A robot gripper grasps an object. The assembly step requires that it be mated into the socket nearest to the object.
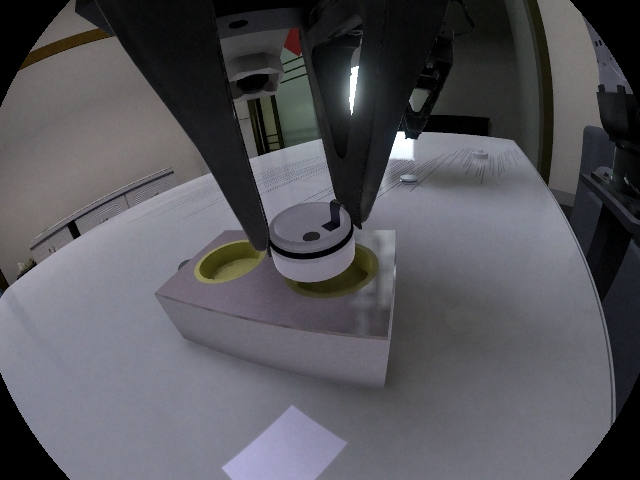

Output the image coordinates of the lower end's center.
[314, 253]
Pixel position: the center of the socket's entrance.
[330, 265]
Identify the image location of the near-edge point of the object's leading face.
[318, 282]
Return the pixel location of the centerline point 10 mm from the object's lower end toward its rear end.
[310, 228]
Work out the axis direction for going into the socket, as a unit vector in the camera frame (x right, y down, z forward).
[0.15, 0.87, 0.47]
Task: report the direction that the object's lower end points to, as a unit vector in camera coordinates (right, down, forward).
[0.11, 0.80, 0.59]
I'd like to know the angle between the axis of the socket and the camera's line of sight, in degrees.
55°
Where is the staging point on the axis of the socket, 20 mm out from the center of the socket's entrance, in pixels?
[321, 211]
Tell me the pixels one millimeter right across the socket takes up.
2.9
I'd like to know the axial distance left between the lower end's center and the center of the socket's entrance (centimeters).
0.50 cm
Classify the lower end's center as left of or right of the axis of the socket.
Left
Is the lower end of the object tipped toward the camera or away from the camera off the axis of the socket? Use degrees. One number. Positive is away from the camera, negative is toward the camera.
8
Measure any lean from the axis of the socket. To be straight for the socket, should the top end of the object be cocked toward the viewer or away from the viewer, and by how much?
Away from the viewer, 8°
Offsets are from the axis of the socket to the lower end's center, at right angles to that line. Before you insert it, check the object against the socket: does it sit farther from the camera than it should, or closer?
Farther
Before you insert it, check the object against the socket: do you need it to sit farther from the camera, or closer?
Closer
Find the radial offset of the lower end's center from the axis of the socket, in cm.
0.48 cm
